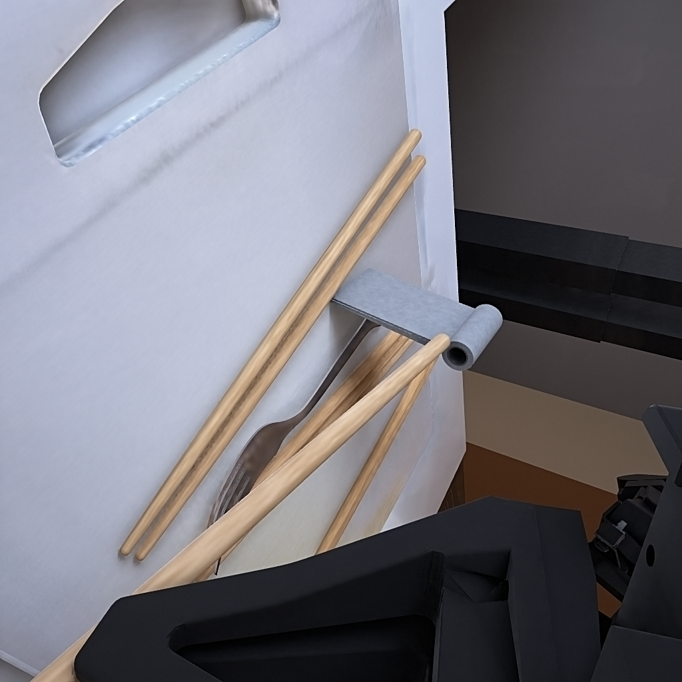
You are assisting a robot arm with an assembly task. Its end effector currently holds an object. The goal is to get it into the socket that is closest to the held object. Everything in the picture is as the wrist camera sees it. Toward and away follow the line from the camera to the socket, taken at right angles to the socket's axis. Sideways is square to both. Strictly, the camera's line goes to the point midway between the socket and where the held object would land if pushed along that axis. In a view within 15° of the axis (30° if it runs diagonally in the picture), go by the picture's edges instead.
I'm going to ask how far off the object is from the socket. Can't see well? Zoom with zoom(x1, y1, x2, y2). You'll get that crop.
zoom(380, 280, 490, 390)
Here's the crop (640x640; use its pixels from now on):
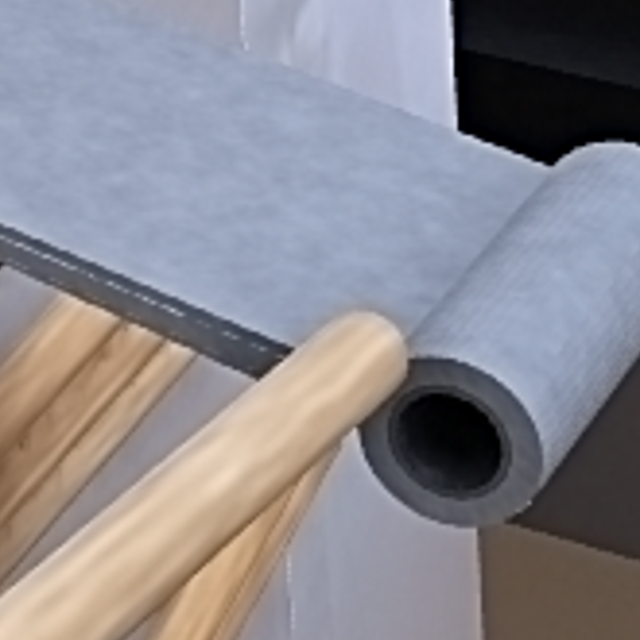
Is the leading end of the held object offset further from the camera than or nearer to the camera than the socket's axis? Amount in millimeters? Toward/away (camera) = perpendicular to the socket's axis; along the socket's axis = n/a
3 mm nearer
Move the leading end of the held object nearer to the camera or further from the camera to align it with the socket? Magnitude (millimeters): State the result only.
3 mm further
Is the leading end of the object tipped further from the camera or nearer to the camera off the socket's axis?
further
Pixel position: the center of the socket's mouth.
x=448, y=442
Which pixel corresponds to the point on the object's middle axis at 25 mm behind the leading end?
x=241, y=462
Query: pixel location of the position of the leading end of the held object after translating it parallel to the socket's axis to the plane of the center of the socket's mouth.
x=375, y=343
